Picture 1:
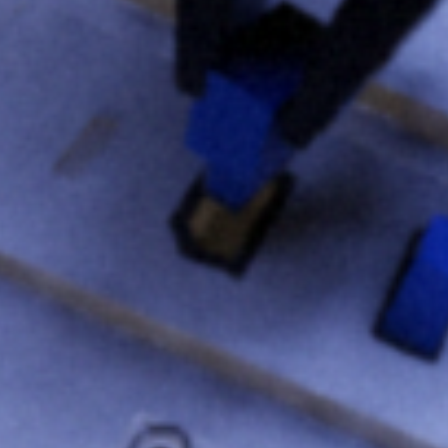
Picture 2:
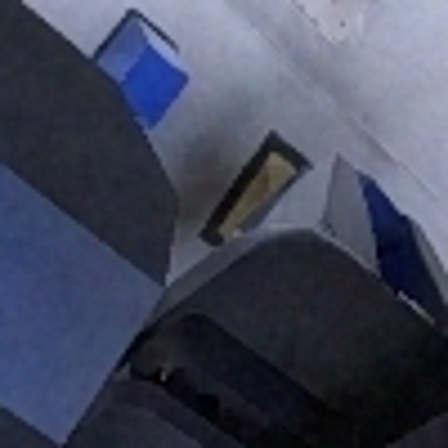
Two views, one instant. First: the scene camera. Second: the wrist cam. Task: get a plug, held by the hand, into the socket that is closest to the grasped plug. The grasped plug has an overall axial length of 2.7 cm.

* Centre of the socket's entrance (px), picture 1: [232, 208]
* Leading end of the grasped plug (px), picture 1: [245, 174]
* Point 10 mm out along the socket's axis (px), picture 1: [235, 175]
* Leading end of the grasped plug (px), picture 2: [283, 211]
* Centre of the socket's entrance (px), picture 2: [262, 206]
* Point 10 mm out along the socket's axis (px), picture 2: [290, 213]
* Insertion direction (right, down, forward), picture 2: [-0.51, -0.07, 0.86]
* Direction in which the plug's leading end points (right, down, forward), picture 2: [-0.38, -0.17, 0.91]
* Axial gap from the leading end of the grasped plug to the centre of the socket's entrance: 10.5 mm
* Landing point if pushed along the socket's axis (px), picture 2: [255, 204]
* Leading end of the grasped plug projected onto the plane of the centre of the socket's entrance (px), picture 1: [241, 209]

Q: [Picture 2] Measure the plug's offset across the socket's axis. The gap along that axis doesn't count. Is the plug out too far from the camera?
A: No

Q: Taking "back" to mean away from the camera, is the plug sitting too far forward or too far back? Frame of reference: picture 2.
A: too far forward

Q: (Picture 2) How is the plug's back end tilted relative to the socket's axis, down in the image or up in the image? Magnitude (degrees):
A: Down, 7 degrees

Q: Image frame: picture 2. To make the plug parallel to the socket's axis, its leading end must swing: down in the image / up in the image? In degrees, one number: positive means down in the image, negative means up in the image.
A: 7

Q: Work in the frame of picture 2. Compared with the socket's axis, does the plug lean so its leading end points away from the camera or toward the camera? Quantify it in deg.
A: Away, 6 degrees

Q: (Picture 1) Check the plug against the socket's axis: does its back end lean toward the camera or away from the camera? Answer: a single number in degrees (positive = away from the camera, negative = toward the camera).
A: 7

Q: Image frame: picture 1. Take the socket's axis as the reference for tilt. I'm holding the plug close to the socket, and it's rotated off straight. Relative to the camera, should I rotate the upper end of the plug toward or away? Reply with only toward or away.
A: toward
